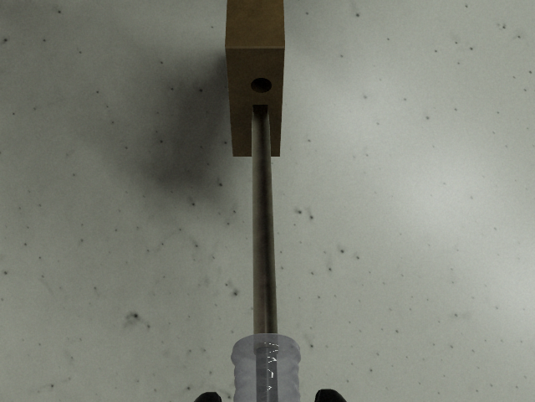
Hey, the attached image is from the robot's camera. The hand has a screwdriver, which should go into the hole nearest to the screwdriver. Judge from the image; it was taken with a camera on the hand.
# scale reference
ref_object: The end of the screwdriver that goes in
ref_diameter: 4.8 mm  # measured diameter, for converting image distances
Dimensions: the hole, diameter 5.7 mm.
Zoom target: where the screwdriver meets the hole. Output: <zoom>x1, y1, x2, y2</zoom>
<zoom>150, 60, 330, 240</zoom>
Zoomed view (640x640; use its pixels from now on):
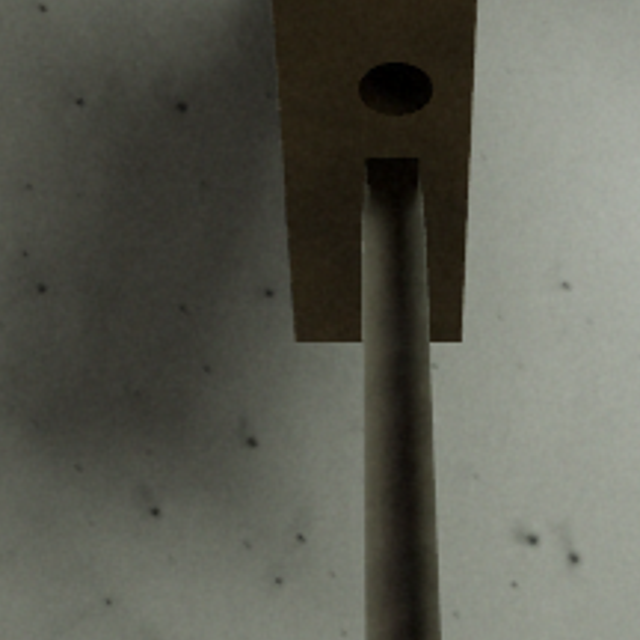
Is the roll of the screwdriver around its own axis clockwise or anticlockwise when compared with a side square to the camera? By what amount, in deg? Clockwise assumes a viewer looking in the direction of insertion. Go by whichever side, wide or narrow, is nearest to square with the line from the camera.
1 deg clockwise
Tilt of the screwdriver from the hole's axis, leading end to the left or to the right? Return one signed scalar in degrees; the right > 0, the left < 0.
-1
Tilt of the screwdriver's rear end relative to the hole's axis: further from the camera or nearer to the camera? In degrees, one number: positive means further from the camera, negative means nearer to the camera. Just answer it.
-7
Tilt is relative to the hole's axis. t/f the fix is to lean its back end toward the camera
false
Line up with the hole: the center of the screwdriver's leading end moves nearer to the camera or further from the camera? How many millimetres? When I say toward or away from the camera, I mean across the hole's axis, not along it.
5 mm nearer
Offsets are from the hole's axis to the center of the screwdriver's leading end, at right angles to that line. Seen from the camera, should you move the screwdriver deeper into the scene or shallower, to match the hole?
Shallower
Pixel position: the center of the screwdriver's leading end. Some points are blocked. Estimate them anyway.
(392, 160)
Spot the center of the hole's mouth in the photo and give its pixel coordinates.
(395, 89)
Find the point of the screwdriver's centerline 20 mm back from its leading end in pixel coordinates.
(396, 347)
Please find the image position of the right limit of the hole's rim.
(433, 89)
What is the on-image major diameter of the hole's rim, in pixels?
75
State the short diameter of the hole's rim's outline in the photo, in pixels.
53
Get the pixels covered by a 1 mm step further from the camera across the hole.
9.4
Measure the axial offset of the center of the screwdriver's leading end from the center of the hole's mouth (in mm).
2
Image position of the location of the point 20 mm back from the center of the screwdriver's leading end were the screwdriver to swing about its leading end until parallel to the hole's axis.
(391, 369)
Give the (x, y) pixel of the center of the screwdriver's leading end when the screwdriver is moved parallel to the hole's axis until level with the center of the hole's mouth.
(392, 138)
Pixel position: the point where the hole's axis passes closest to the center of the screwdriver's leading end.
(395, 112)
